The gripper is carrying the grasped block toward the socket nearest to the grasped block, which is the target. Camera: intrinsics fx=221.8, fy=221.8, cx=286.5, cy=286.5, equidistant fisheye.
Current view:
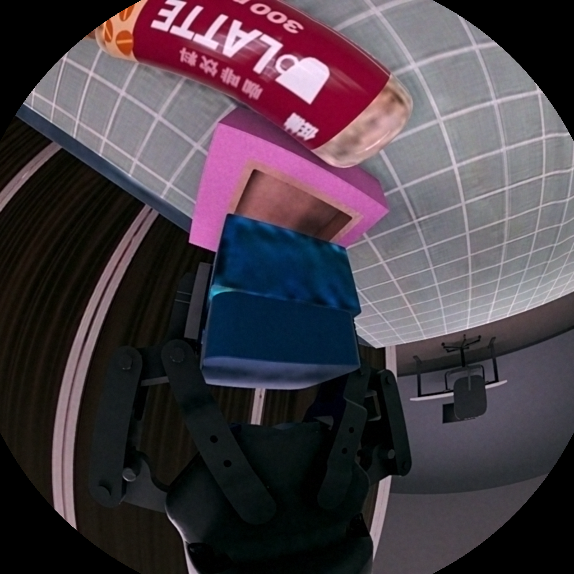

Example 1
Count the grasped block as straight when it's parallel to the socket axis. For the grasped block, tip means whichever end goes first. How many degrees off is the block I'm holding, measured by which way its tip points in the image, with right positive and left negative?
-8°
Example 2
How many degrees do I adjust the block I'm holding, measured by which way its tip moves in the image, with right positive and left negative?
8°
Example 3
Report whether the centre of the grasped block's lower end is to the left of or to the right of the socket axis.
left
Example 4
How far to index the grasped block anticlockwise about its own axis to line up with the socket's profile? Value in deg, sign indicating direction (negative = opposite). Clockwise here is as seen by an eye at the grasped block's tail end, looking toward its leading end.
-3
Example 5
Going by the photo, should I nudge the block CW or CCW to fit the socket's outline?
Nudge it 3° CW.
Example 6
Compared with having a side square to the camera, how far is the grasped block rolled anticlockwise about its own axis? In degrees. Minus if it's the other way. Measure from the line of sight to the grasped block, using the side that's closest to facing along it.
-19
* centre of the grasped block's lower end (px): (269, 268)
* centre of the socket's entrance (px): (282, 227)
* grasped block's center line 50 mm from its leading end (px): (269, 355)
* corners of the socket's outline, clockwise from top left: (253, 168), (353, 217), (301, 268), (223, 238)
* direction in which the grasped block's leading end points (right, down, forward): [-0.04, -0.83, 0.56]
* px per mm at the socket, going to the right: 1.5
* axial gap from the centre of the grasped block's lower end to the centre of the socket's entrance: 34.1 mm
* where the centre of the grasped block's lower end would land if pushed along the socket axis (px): (277, 227)
